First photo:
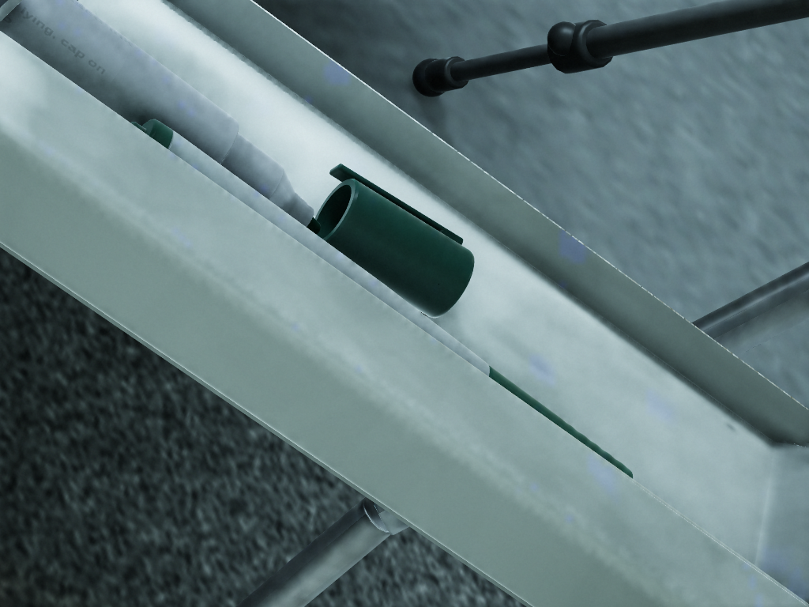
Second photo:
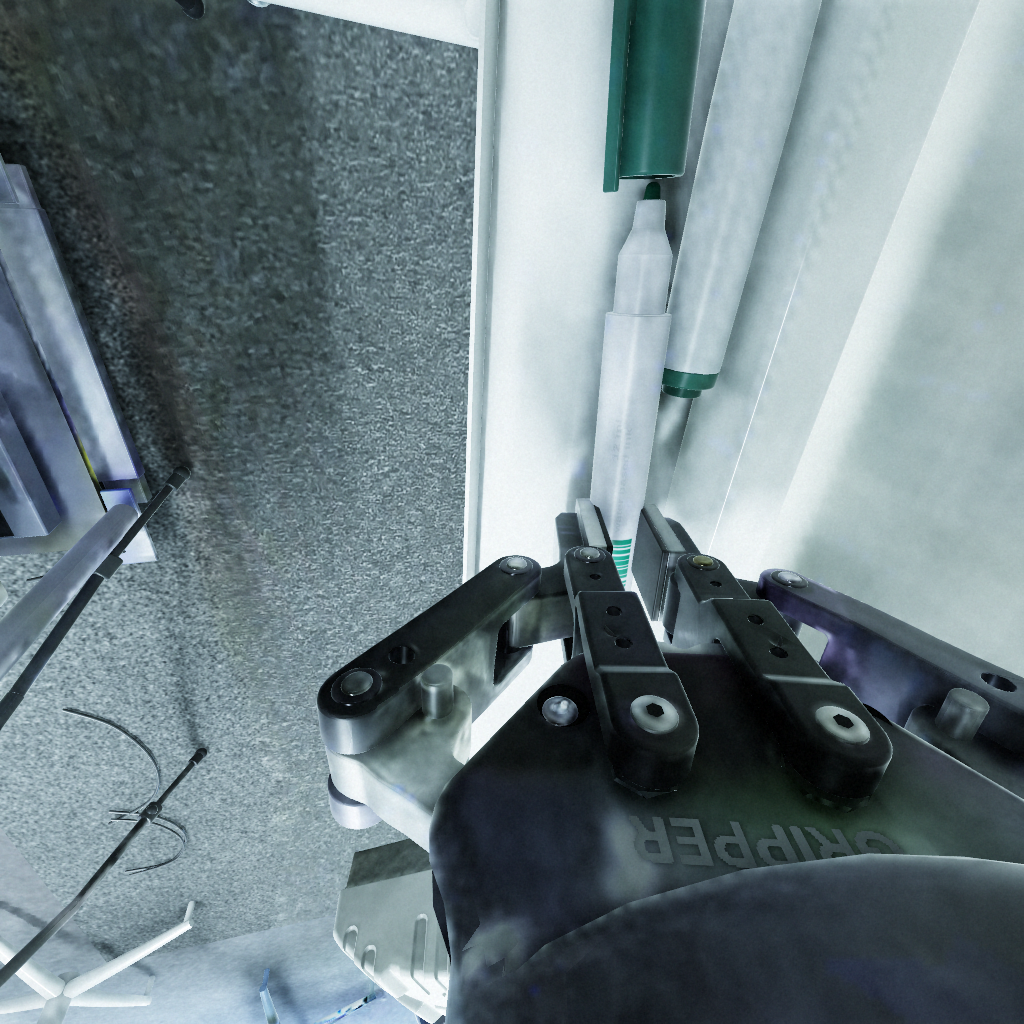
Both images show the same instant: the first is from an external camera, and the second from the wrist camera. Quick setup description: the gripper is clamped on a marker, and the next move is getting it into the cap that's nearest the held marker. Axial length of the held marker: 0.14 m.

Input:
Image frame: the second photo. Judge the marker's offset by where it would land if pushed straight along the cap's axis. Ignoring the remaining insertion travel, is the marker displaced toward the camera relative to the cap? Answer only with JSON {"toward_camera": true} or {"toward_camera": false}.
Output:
{"toward_camera": false}
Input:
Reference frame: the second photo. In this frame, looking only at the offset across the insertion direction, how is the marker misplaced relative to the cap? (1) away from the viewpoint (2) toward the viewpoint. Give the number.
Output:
1
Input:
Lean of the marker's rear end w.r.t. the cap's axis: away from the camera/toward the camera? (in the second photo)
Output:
Toward
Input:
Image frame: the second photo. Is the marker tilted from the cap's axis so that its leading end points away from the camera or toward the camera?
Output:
Away
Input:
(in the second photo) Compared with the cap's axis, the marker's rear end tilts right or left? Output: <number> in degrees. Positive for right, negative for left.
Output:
-1
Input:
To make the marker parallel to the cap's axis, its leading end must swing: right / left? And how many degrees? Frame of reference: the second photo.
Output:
Left, 1°
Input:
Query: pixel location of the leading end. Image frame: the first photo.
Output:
(318, 231)
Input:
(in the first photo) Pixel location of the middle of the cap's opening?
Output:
(332, 212)
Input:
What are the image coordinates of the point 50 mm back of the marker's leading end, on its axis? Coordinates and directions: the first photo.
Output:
(141, 99)
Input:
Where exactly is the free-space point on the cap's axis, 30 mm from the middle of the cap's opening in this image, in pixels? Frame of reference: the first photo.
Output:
(220, 144)
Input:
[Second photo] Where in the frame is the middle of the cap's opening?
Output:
(645, 177)
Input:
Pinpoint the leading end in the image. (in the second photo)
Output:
(653, 181)
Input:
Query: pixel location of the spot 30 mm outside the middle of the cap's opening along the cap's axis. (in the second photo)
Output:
(632, 312)
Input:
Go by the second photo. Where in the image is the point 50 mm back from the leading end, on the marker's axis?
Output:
(629, 387)
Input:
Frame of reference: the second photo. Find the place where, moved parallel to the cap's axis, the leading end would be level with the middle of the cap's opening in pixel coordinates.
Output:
(654, 178)
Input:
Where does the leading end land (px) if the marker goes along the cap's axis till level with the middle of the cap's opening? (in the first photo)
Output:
(320, 233)
